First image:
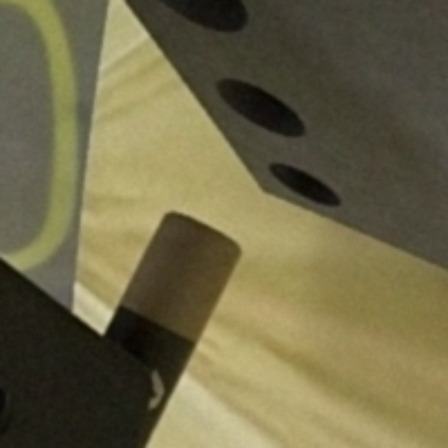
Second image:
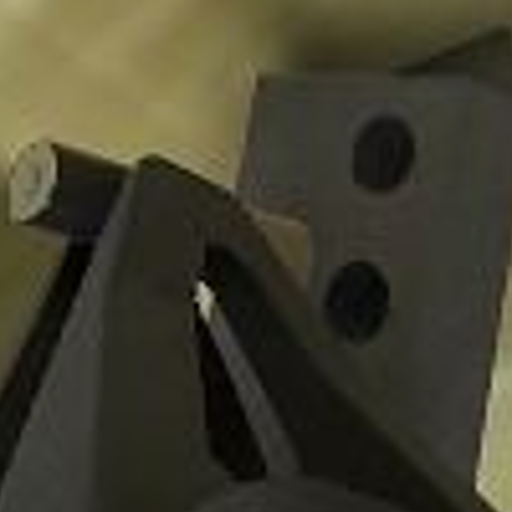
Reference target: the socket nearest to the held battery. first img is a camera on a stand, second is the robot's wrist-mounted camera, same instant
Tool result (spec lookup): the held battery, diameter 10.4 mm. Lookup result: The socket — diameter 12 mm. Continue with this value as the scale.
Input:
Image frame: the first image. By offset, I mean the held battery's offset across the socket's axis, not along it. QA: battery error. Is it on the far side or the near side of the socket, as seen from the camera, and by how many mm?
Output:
Far side, 2.8 mm

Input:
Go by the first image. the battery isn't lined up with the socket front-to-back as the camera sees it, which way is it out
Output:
back, away from the camera

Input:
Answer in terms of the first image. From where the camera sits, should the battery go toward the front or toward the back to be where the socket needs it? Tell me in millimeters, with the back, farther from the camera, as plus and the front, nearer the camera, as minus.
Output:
-2.8 mm

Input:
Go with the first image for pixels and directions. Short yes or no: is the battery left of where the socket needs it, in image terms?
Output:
No

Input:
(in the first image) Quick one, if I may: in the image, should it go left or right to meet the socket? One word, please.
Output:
left

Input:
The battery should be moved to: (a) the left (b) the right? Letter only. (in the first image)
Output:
a

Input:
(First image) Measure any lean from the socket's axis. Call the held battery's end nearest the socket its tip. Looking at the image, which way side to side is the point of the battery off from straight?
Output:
Left
